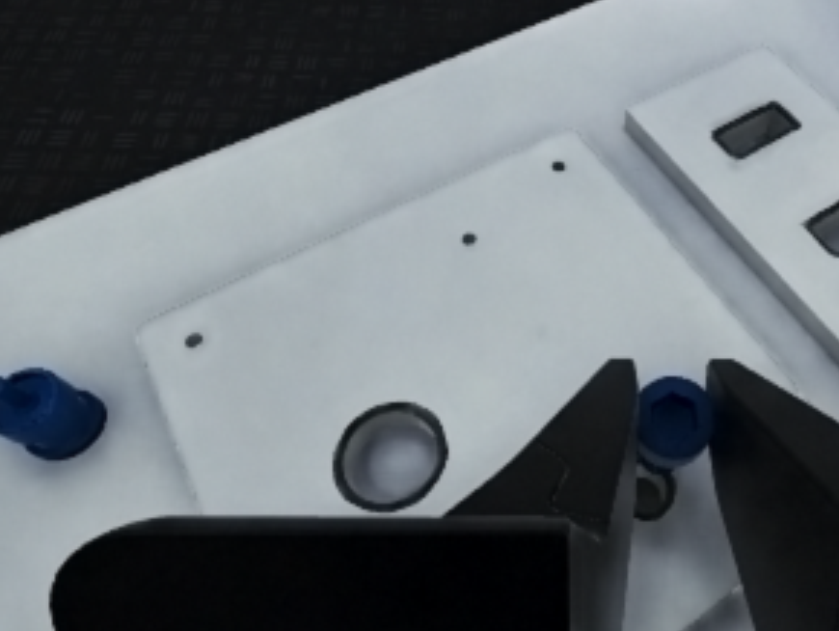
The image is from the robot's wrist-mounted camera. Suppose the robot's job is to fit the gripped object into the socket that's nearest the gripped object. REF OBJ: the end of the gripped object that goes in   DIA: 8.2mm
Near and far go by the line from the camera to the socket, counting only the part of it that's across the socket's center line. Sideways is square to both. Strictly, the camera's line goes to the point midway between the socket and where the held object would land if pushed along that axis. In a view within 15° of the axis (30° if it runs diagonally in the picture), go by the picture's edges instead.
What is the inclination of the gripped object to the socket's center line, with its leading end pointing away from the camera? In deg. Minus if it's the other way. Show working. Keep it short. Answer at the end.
If it were straight, the gripped object would be seen about 19° from end-on
It's seen about 12° from end-on
Its tail end leans 19 - 12 = 7° nearer to the camera, so its leading end points further from the camera
Answer: 7
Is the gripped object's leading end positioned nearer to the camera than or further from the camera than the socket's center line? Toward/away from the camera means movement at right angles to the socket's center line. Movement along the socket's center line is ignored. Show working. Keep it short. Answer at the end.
Leading end at (658, 452), socket at (643, 486)
Gap along the axis ≈ 6.3 mm
Pushed straight in, it lands at (655, 462)
Its miss has a component of 26.8 px further from the camera
Scale that way ≈ 5.07 px/mm
Offset = 26.8 / 5.07 = 5.3 mm
Answer: further
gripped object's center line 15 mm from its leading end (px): (666, 434)
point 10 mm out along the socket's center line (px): (649, 471)
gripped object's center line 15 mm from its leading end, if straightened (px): (669, 425)
